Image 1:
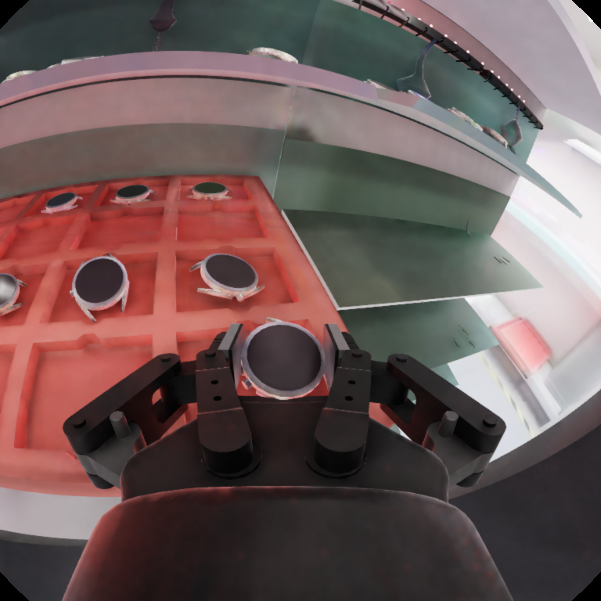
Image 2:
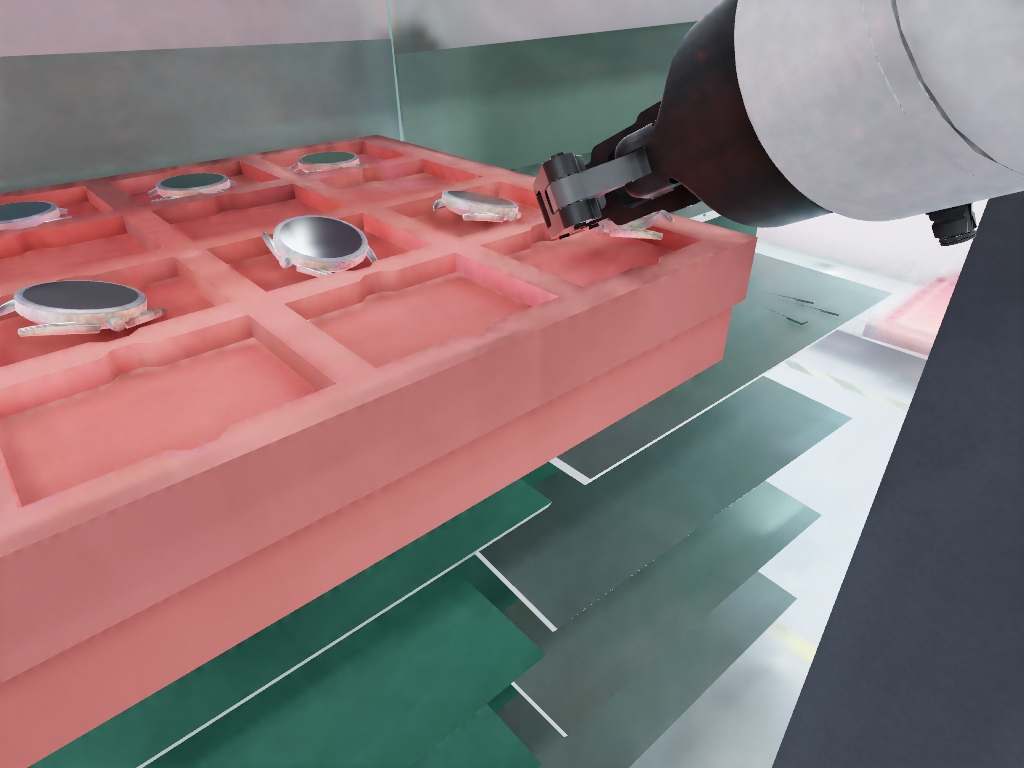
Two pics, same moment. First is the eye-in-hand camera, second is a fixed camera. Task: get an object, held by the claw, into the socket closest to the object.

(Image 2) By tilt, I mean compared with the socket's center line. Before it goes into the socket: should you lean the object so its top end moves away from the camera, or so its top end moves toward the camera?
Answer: away
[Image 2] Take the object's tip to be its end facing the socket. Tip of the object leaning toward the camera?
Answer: No
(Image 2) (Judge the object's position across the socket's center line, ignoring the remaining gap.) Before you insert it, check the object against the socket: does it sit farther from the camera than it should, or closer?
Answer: Farther
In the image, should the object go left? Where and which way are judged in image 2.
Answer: Yes
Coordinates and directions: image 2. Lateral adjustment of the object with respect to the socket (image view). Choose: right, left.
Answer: Left
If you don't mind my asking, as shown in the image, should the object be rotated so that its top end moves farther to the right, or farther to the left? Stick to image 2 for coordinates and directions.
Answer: Its top end should move 3° farther to the left.
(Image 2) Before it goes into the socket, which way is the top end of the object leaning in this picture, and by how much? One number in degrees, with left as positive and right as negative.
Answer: -3°
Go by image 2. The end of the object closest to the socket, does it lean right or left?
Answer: It leans left.
